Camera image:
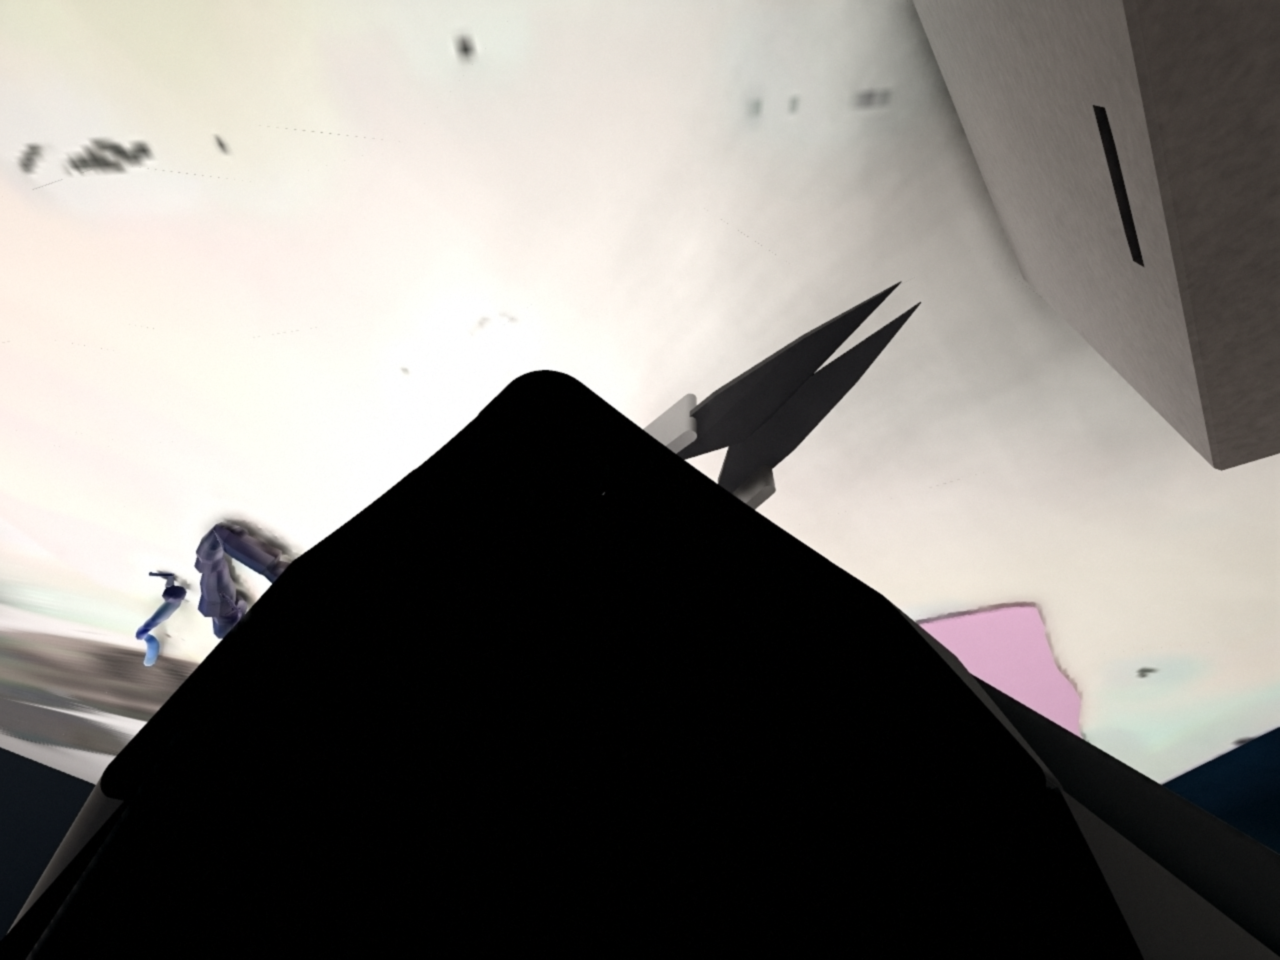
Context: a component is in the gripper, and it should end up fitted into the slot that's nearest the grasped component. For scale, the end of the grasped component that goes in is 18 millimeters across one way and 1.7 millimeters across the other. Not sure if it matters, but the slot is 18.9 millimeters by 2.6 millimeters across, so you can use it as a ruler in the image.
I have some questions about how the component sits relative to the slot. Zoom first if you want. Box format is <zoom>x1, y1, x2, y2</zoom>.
<zoom>590, 0, 1280, 690</zoom>
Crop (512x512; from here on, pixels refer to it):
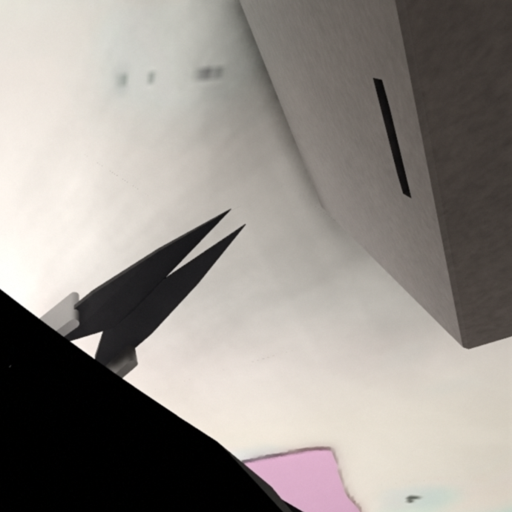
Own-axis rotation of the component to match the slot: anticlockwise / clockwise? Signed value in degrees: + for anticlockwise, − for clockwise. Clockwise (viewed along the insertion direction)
5
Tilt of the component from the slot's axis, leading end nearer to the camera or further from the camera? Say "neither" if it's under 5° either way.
neither
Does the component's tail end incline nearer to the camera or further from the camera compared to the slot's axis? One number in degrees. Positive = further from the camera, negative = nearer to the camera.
2
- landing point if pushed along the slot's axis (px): (385, 127)
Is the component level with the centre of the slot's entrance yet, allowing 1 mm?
no
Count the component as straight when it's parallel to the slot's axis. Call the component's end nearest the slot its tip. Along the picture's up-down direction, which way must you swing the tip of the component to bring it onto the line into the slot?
Downward
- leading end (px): (238, 216)
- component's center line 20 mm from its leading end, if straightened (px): (134, 279)
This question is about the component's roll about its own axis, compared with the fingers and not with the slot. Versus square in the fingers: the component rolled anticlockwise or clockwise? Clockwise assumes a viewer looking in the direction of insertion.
clockwise
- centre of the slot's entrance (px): (393, 142)
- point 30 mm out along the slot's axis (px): (184, 263)
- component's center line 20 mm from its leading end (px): (145, 293)
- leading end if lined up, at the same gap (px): (245, 228)
